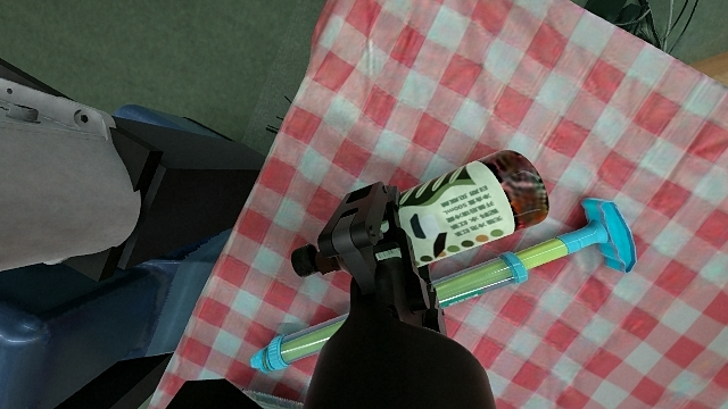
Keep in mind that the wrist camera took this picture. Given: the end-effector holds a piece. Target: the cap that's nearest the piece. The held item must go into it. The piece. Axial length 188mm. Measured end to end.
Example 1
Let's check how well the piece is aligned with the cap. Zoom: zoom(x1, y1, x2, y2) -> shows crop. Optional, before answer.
zoom(250, 210, 370, 330)
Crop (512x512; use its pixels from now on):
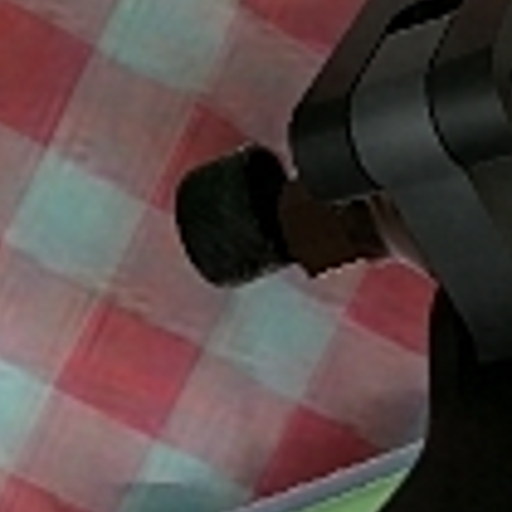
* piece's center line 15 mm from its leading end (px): (363, 205)
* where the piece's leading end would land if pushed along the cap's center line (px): (292, 234)
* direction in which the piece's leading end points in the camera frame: [-0.90, 0.39, 0.18]
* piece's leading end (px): (305, 228)

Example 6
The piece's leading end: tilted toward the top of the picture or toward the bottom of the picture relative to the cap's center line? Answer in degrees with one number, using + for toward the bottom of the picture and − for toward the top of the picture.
-1.4
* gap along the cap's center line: 3.2 mm
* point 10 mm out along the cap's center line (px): (314, 184)

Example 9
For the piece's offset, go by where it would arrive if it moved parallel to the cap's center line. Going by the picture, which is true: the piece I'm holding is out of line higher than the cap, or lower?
lower

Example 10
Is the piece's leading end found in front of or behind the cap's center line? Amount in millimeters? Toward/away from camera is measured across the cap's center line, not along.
Hard to tell from this view: probably between 1.0 mm in front and 10.0 mm behind. I'd look again from closer, or from another side.
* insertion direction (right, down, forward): [-0.91, 0.41, 0.11]
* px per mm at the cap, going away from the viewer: 1.8
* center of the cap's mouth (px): (275, 201)
